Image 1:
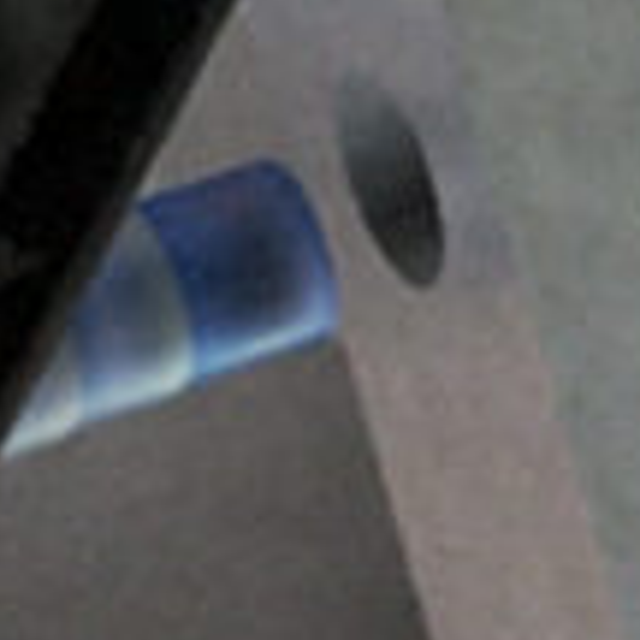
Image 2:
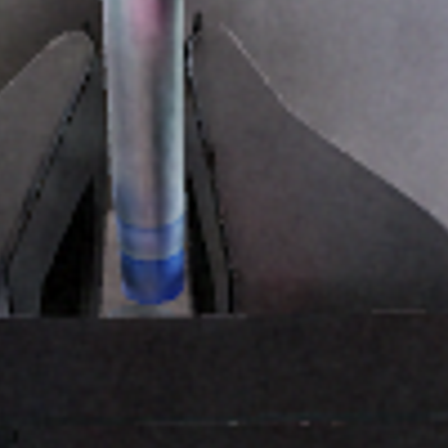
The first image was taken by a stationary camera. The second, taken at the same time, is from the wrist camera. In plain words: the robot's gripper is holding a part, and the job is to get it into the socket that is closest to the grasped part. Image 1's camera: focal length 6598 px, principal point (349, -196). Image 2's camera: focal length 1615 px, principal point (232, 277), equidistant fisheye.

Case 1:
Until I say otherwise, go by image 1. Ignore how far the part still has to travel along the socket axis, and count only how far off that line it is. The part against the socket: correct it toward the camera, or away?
toward the camera
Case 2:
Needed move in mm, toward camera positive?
3 mm
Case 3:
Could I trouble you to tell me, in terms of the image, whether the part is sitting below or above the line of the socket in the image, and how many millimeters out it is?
Below, 1 mm
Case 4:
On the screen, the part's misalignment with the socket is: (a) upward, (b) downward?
(b) downward
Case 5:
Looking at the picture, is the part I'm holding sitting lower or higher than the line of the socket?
lower
